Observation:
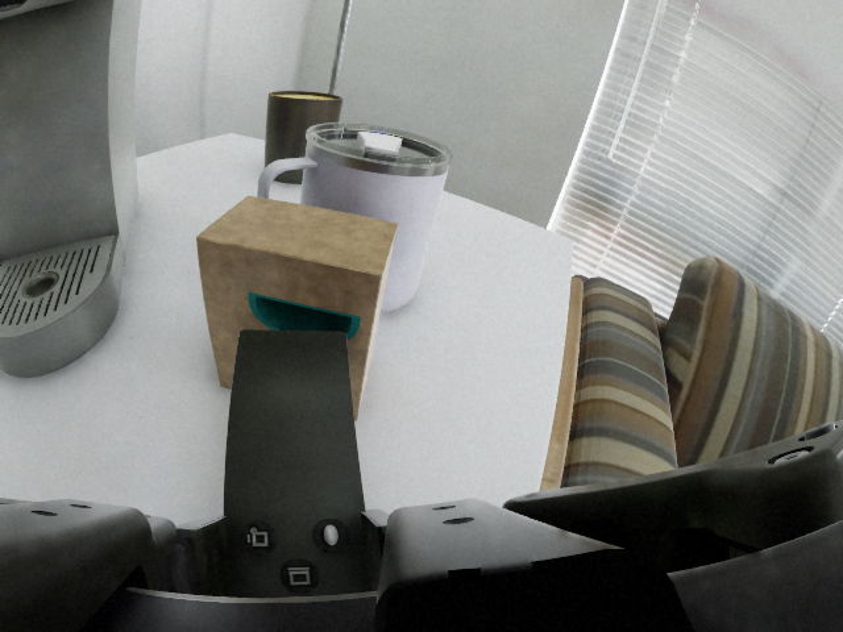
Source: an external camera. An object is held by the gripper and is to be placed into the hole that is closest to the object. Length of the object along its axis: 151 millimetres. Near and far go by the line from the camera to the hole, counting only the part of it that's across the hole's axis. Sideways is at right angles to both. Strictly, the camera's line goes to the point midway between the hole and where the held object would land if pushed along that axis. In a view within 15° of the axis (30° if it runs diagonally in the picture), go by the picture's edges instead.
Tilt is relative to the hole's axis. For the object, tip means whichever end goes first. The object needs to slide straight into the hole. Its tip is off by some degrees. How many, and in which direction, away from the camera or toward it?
2.6 degrees, toward the camera.

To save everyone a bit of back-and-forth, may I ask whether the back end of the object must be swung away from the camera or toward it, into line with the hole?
Toward

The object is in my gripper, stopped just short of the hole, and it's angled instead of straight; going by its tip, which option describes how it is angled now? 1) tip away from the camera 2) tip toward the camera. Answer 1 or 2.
2

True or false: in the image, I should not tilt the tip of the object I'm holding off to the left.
True

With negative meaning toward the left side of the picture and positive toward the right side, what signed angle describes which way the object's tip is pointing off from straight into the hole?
-18.3°
